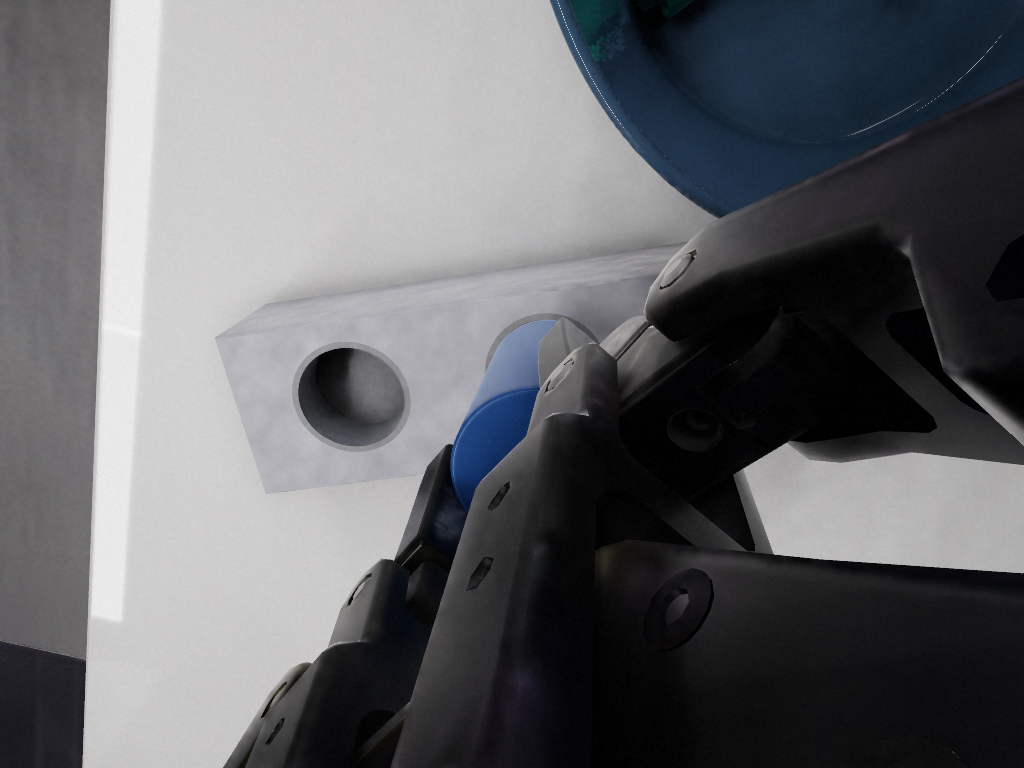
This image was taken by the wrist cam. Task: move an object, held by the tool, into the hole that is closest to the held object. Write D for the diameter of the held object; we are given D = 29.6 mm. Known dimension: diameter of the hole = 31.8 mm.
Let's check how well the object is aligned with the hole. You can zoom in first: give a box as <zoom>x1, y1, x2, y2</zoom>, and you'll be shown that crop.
<zoom>360, 180, 660, 480</zoom>
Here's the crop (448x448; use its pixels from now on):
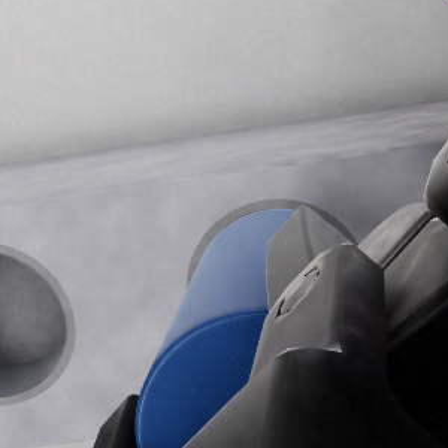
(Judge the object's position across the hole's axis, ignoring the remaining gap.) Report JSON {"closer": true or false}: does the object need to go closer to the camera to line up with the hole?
{"closer": false}
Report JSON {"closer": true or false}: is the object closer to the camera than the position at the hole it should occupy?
{"closer": true}
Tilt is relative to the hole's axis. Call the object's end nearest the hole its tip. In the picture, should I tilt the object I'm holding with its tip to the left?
Yes
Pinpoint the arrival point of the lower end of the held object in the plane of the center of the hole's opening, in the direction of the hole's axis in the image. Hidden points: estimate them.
(276, 253)
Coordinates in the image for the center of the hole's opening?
(277, 287)
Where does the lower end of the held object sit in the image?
(279, 292)
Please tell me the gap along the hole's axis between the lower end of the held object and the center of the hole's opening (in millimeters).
21.7 mm
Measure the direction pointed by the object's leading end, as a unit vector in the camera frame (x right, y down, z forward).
[0.08, -0.28, 0.96]
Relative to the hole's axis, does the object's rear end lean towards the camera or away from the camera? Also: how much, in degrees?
towards, 4.8°
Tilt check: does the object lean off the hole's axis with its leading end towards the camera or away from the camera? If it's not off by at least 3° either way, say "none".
away
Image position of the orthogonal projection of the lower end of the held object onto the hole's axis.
(280, 329)
